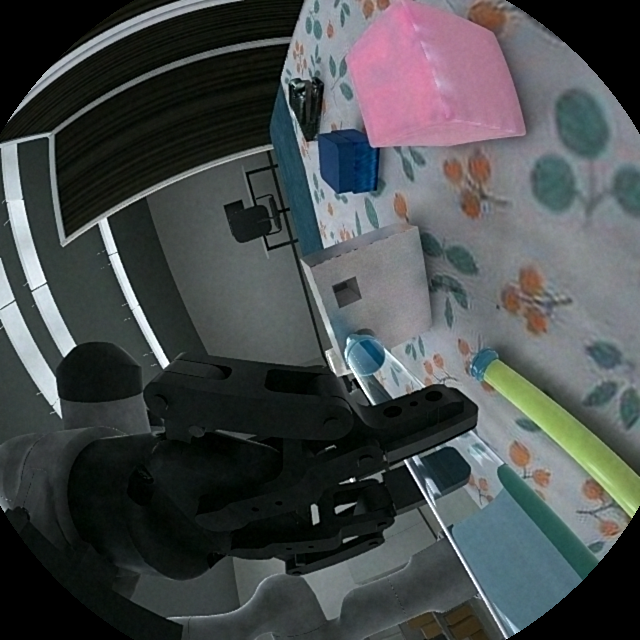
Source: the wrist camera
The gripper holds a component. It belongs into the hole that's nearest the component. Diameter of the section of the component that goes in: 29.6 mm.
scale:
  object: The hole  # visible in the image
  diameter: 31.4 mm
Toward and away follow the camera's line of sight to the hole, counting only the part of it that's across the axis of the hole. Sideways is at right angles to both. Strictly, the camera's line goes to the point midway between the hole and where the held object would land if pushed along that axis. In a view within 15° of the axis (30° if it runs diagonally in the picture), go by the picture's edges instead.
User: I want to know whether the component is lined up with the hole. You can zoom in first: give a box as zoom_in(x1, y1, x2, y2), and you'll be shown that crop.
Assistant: zoom_in(310, 270, 450, 410)
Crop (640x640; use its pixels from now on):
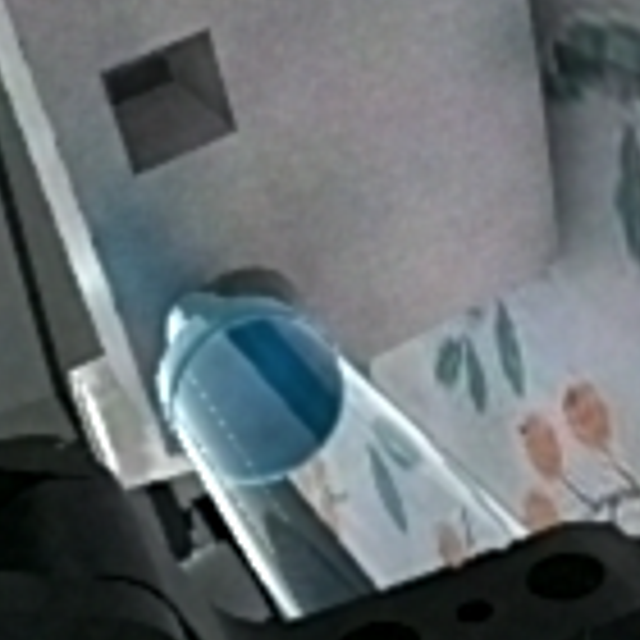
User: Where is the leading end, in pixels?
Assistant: [196, 320]
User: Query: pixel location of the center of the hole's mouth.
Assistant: [239, 334]
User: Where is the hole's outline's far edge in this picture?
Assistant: [274, 377]
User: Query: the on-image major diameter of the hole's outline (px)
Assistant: 149
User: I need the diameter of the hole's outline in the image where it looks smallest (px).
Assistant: 115
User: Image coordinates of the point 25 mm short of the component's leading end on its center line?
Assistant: [228, 361]
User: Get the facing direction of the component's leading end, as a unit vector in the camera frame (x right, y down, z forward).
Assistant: [-0.12, -0.22, 0.97]
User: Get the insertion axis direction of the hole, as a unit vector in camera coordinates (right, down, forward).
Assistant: [-0.27, -0.40, 0.87]
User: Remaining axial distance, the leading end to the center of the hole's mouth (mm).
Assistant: 2 mm
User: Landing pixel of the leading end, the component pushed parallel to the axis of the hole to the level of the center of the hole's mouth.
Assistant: [193, 316]
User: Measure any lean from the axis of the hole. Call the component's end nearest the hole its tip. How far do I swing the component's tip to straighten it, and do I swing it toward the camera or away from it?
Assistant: 15°, toward the camera
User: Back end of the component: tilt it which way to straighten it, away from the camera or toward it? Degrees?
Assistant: Away from the camera, 15°
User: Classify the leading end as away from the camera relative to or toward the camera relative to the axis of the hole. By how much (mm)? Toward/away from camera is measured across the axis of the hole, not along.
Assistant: 11 mm toward
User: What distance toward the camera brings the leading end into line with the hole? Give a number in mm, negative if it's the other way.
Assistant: -11
